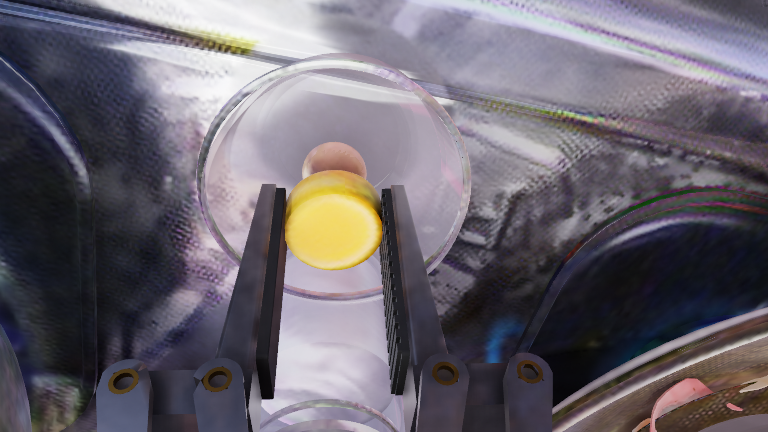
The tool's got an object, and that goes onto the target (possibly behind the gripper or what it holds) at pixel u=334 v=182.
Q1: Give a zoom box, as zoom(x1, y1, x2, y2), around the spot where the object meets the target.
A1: zoom(270, 130, 410, 270)
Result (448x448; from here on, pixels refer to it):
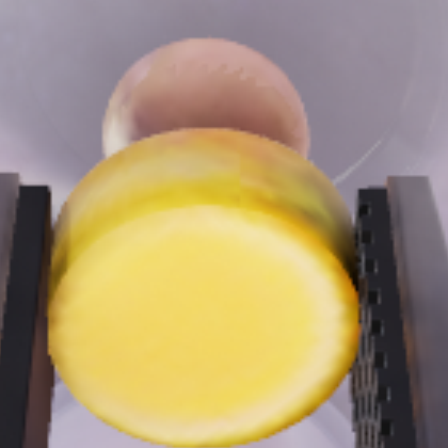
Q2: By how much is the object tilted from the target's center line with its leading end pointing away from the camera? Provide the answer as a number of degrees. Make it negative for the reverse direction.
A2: -4.2
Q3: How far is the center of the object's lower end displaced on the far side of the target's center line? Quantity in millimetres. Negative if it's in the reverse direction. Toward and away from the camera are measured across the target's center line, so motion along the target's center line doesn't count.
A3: -0.3
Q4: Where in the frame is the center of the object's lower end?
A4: [204, 251]
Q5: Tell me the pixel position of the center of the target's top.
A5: [207, 168]
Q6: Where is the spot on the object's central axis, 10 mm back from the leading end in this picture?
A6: [203, 307]
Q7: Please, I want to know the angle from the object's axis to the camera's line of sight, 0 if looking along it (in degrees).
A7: 34.8°
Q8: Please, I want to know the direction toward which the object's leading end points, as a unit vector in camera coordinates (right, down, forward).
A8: [-0.06, -0.58, 0.81]
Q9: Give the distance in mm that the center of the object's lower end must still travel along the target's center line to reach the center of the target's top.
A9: 19.4 mm
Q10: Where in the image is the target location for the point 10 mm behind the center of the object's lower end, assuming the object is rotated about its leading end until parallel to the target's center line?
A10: [203, 301]
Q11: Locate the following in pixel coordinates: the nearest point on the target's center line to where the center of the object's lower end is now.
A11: [204, 254]
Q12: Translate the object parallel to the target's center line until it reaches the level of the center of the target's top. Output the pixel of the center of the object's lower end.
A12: [207, 166]
